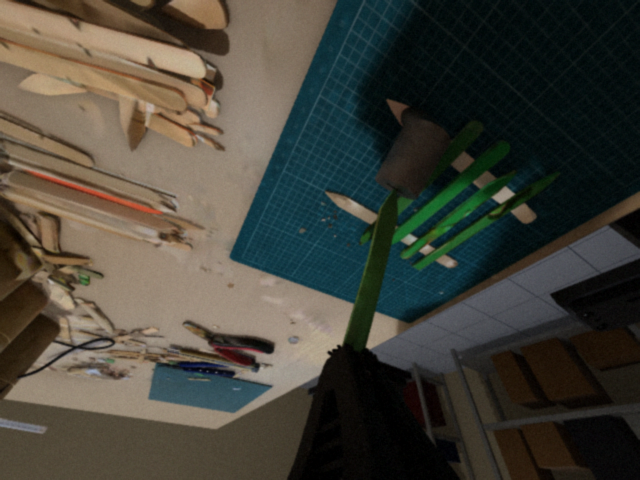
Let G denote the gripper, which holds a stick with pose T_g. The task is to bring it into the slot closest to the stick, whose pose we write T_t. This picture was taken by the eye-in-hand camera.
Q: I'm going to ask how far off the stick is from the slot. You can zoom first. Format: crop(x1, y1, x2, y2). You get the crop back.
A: crop(330, 160, 430, 260)
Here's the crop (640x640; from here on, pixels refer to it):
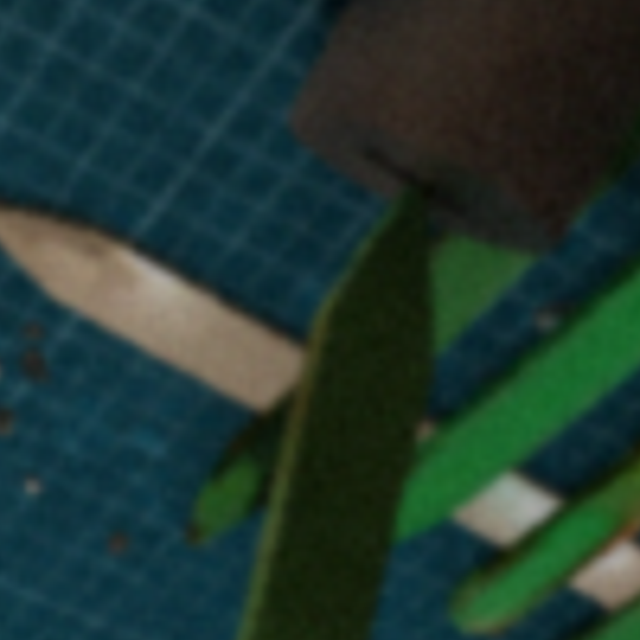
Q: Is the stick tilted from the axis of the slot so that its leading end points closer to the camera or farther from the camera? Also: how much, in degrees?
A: 24° farther
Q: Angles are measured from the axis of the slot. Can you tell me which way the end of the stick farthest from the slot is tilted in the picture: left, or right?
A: Right
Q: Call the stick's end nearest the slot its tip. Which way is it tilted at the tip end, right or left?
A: left
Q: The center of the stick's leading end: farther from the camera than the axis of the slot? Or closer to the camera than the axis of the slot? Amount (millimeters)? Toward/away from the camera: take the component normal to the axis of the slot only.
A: Unclear from this view: probably between 5.0 mm closer and 5.0 mm farther. I'd look again from closer, or from another side.
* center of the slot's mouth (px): (418, 184)
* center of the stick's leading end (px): (412, 191)
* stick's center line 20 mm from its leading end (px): (355, 404)
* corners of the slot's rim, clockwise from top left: (357, 149), (375, 150), (478, 219), (458, 216)
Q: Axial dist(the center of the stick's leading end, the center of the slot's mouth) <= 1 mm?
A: yes
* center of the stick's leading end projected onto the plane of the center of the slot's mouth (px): (418, 182)
